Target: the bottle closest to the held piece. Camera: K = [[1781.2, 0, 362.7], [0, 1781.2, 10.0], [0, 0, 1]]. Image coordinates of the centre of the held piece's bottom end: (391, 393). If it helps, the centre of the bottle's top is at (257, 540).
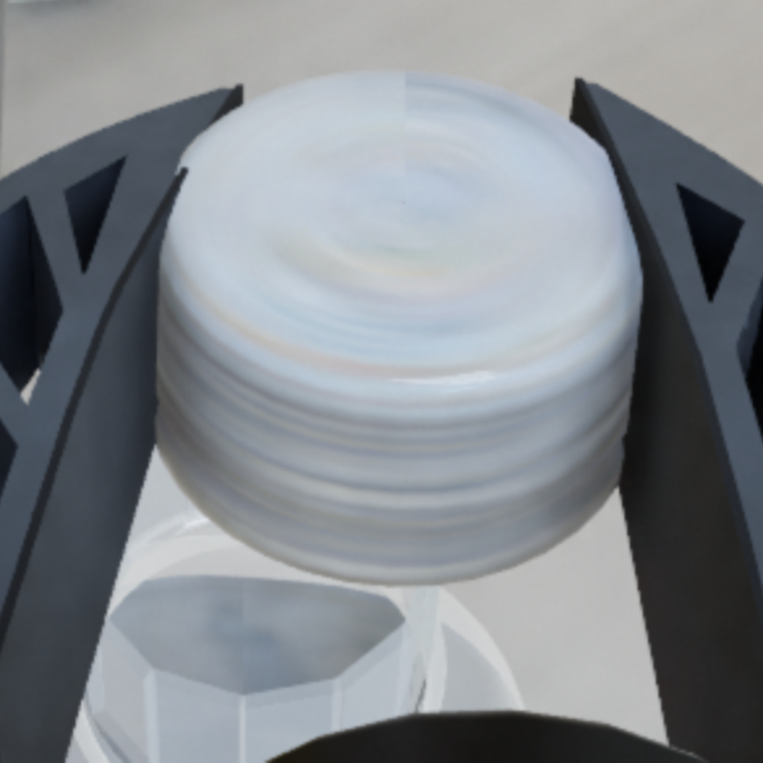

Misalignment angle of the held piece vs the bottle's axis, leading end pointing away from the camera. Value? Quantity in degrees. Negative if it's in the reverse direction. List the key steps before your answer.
If it were straight, the held piece would be seen about 41° from end-on
It's seen about 45° from end-on
Its top leans 45 - 41 = 4° further from the camera, so its leading end points nearer to the camera
=> -4
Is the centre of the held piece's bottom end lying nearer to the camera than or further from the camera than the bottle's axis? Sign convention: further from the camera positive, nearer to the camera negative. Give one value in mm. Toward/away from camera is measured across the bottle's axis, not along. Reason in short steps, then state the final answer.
Leading end at (391, 393), bottle at (257, 540)
Gap along the axis ≈ 27.0 mm
Pushed straight on, it lands at (377, 585)
Its miss has a component of 41.1 px nearer to the camera
Scale that way ≈ 9.01 px/mm
Offset = 41.1 / 9.01 = 4.6 mm
=> -4.6
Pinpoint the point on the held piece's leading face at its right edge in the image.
(634, 402)
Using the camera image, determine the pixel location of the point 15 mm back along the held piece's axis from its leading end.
(400, 258)
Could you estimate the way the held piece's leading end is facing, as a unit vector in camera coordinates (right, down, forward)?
[-0.04, 0.83, 0.55]
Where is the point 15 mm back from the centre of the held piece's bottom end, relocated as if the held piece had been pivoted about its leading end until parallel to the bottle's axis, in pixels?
(401, 267)
